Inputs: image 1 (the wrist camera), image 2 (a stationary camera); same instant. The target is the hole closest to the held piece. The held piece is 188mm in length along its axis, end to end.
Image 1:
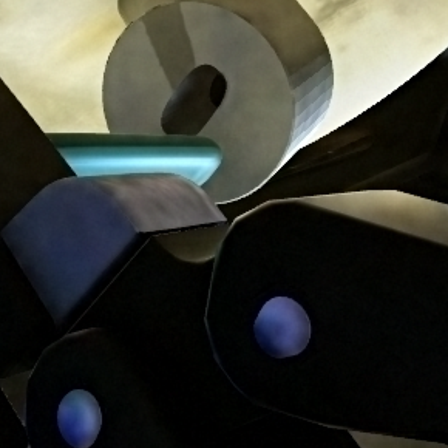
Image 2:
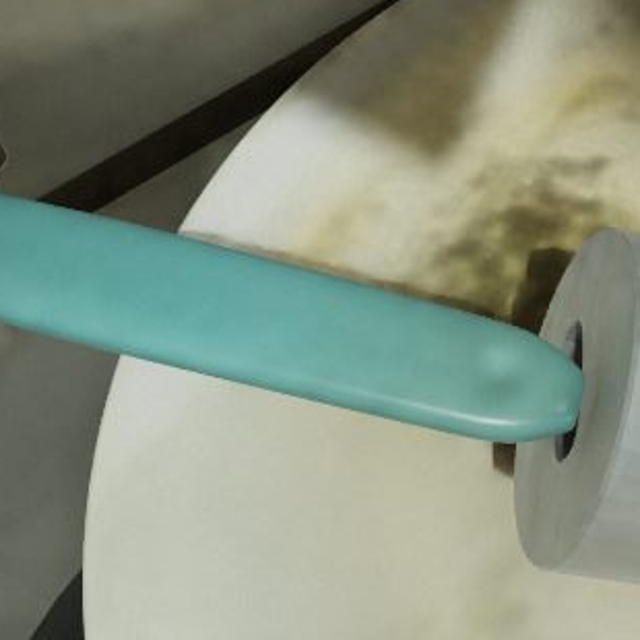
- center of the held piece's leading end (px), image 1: (209, 166)
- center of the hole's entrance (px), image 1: (192, 103)
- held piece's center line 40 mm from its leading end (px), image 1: (112, 172)
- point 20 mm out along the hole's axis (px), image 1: (154, 126)
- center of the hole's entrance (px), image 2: (568, 389)
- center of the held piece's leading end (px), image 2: (580, 402)
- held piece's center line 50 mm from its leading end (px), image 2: (182, 300)
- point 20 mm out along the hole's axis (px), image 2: (426, 359)
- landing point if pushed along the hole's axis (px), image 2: (598, 406)
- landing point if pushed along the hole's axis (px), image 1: (213, 162)
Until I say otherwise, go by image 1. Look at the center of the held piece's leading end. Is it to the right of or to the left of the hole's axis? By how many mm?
right, 5 mm
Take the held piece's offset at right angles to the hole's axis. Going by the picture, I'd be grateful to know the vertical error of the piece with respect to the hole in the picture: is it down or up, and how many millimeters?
Down, 13 mm
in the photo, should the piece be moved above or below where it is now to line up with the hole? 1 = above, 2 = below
1
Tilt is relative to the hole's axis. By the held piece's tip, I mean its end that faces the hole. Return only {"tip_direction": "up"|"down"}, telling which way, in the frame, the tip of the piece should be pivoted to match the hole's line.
{"tip_direction": "up"}
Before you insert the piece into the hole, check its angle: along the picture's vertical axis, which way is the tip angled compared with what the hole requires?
Down
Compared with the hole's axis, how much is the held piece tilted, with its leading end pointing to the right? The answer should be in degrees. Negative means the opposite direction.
+4
